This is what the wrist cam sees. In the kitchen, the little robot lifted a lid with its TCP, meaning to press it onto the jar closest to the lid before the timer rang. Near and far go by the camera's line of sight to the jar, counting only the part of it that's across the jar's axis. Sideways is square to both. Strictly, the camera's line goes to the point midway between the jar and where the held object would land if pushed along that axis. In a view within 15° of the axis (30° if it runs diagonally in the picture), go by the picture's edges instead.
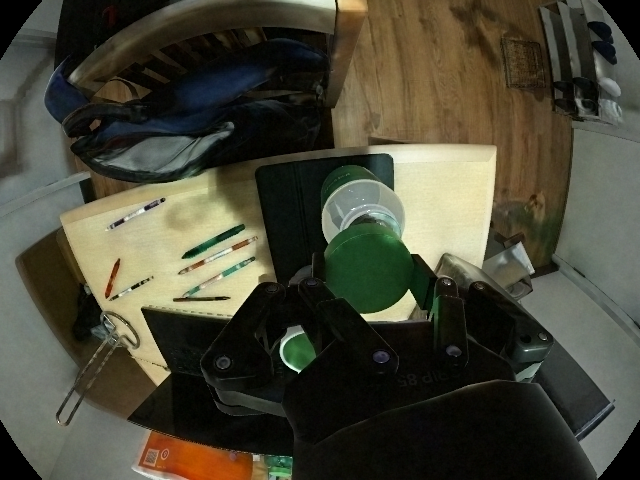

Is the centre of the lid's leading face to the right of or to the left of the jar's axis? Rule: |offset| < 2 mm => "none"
Left

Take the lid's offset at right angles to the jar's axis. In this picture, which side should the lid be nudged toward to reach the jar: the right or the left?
It should be nudged toward the right.

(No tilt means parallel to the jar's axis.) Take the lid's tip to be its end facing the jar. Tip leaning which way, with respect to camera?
Away from the camera.

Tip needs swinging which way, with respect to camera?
Toward the camera.
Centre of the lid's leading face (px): (365, 264)
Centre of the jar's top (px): (373, 240)
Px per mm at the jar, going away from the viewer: 1.1
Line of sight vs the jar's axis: 28 degrees
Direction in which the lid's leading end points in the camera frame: [0.01, -0.37, 0.93]
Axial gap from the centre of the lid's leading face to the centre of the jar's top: 33 mm
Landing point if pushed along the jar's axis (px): (358, 243)
